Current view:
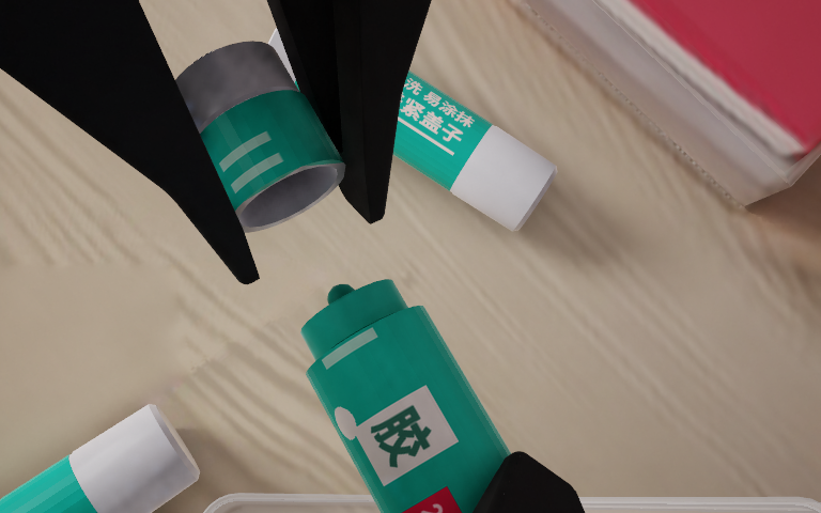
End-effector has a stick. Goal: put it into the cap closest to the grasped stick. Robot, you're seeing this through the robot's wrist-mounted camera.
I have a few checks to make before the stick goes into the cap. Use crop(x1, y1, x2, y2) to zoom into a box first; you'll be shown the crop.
crop(80, 33, 560, 513)
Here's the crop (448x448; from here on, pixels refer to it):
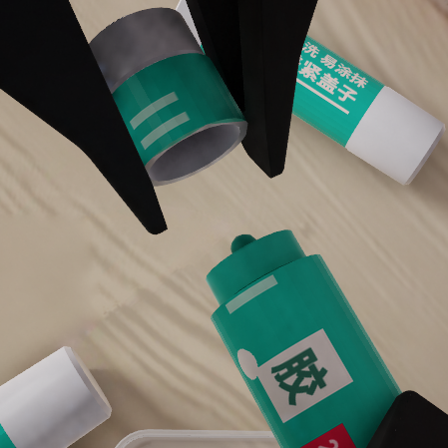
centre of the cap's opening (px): (195, 153)
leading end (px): (238, 235)
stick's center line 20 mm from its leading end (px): (287, 322)
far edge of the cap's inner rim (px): (202, 167)
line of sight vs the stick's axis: 76°
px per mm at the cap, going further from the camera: 1.6
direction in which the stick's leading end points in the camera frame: [-0.50, -0.83, 0.23]
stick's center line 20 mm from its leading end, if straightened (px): (286, 322)
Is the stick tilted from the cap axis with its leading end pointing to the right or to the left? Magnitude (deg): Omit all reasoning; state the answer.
0°
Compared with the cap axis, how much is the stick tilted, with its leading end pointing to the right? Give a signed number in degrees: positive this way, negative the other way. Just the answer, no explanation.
0
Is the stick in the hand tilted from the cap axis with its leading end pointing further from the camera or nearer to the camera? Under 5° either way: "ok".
ok
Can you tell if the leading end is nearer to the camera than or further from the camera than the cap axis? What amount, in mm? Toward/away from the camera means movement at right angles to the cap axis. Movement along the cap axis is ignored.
0.4 mm nearer
